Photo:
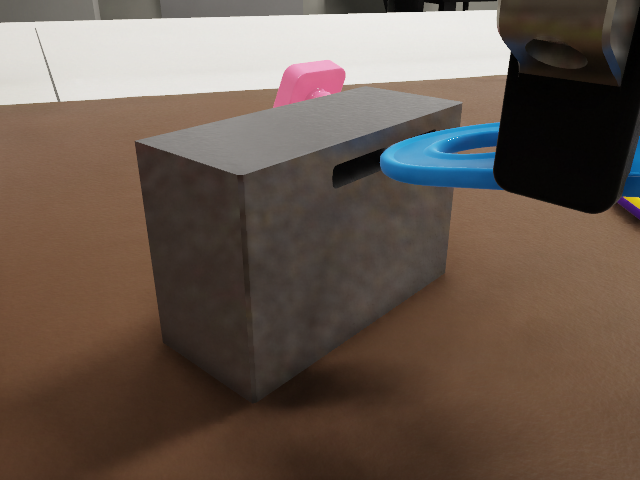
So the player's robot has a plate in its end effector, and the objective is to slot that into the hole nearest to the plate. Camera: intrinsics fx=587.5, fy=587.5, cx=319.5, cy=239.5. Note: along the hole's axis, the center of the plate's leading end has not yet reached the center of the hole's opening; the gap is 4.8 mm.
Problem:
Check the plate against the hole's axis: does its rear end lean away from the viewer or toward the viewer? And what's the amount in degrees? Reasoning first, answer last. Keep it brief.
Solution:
If it were straight, the plate would be seen about 58° from end-on
It's seen about 55° from end-on
Its rear end leans 58 - 55 = 3° toward the viewer, so its leading end points away from the viewer
So: toward, 3 deg
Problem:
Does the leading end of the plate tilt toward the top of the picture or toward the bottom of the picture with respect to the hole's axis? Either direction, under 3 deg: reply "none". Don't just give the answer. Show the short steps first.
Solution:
Leading end at [397, 149]
20 mm back along its center line: [465, 149]
If it were straight, that would be at [464, 164]
The difference has a component of 15.0 px toward the top of the picture
At about 4.1 px/mm, that's 15.0 / 4.1 = 3.7 mm
Its rear end leans asin(3.7 / 20) = 11° that way, so its leading end points toward the bottom of the picture
So: down
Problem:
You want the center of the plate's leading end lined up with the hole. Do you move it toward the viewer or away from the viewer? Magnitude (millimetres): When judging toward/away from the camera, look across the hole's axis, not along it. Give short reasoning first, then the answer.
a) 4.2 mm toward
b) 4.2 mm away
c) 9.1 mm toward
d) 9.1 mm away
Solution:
Leading end at [397, 149], hole at [389, 156]
Gap along the axis ≈ 4.8 mm
Pushed straight in, it lands at [383, 145]
Its miss has a component of 8.4 px toward the viewer
Scale that way ≈ 1.99 px/mm
Offset = 8.4 / 1.99 = 4.2 mm
So: b
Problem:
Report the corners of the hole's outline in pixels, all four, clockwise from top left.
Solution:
[332, 166], [437, 128], [435, 148], [332, 190]
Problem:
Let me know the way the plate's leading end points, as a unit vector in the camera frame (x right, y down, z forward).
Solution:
[-0.74, -0.11, 0.66]
